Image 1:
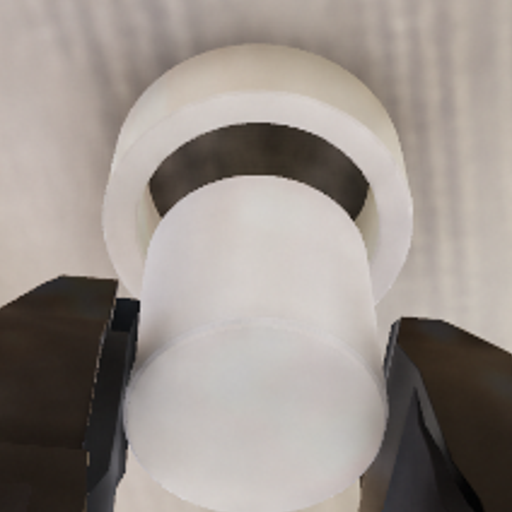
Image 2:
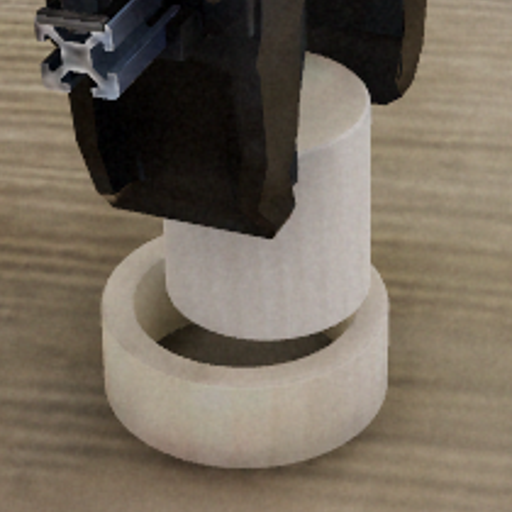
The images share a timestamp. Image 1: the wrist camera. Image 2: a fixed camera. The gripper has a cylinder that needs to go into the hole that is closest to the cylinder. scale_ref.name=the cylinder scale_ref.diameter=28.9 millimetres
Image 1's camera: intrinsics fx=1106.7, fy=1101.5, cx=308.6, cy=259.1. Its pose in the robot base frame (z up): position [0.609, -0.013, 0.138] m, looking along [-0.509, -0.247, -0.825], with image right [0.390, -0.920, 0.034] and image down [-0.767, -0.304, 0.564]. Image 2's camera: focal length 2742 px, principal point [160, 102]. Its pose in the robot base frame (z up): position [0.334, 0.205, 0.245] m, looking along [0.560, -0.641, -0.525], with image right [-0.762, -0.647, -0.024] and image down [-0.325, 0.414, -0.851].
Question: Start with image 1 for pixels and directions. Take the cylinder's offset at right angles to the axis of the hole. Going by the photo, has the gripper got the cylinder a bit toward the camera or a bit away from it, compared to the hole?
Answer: A bit away from the camera, 3.5 mm.
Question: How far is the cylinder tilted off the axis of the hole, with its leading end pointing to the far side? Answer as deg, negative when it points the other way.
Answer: 1
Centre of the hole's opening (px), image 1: [258, 232]
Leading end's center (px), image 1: [257, 270]
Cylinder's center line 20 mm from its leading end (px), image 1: [256, 366]
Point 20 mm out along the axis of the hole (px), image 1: [258, 324]
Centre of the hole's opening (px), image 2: [244, 297]
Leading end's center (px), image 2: [268, 280]
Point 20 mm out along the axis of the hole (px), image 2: [243, 180]
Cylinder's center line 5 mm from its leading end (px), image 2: [267, 251]
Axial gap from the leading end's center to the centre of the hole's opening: 3.8 mm
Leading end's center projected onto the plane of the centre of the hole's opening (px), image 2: [268, 302]
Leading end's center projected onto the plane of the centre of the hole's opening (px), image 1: [257, 254]
